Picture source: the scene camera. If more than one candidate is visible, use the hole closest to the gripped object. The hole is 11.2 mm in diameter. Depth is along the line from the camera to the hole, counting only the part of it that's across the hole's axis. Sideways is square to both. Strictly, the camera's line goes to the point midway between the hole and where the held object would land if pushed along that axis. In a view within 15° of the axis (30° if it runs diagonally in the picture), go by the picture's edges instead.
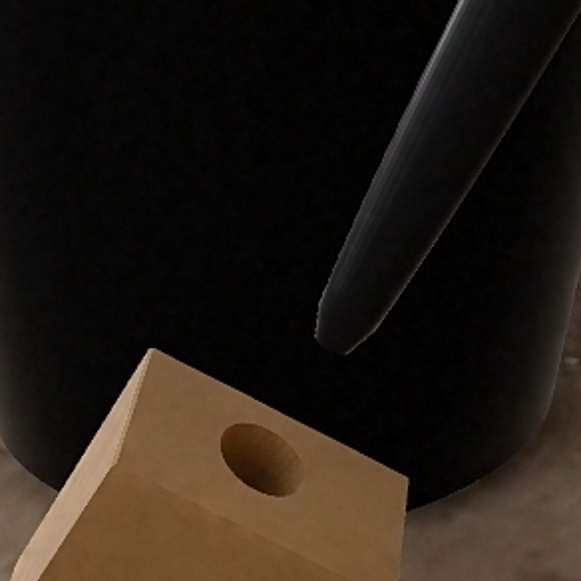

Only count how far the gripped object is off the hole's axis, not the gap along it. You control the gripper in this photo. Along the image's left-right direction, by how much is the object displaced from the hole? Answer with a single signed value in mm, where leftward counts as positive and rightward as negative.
+2 mm

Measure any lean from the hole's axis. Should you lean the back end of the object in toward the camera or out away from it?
toward

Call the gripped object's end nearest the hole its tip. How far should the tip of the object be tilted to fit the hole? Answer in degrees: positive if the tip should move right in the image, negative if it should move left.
-7°

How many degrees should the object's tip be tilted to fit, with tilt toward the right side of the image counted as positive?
-7°

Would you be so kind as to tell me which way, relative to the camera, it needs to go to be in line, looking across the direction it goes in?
Toward the camera

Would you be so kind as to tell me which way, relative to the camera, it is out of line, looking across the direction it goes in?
Away from the camera

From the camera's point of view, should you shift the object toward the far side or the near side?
The near side
